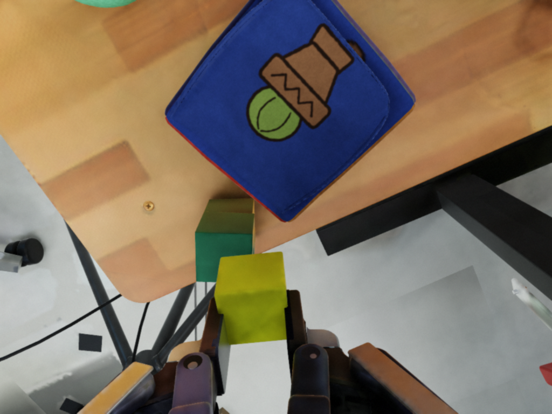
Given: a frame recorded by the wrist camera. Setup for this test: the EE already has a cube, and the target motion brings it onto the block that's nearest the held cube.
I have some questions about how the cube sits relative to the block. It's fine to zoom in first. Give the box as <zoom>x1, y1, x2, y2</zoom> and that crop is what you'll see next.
<zoom>130, 150, 320, 340</zoom>
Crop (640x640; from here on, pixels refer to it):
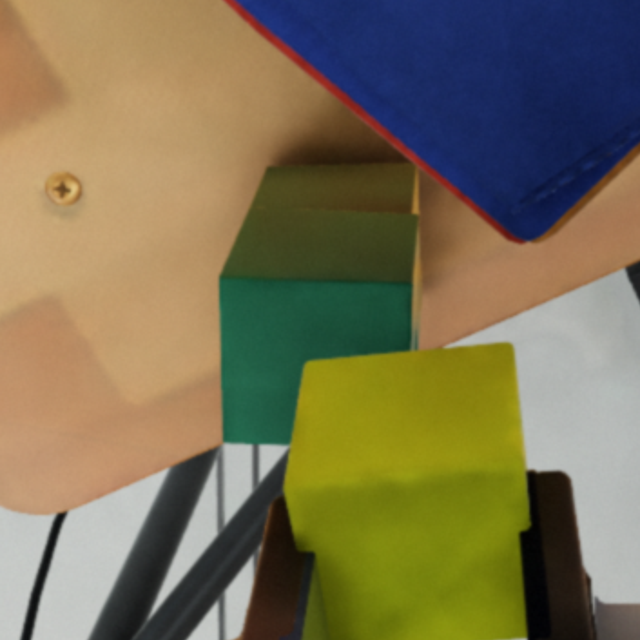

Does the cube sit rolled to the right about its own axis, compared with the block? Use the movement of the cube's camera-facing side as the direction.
no

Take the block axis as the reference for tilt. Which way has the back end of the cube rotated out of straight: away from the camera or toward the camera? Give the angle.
Away from the camera, 6.3°

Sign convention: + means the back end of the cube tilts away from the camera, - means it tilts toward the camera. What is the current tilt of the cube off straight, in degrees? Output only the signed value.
+6.3

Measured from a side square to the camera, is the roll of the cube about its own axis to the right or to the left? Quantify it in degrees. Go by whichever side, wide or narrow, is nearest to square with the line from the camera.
left, 7.1°

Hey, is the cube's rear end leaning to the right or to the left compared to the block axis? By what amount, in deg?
right, 2.3°
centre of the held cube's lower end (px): (421, 432)
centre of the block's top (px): (315, 366)
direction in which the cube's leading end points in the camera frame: [-0.04, -0.46, 0.89]
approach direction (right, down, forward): [-0.02, -0.36, 0.93]
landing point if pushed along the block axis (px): (424, 373)
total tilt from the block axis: 6.7°
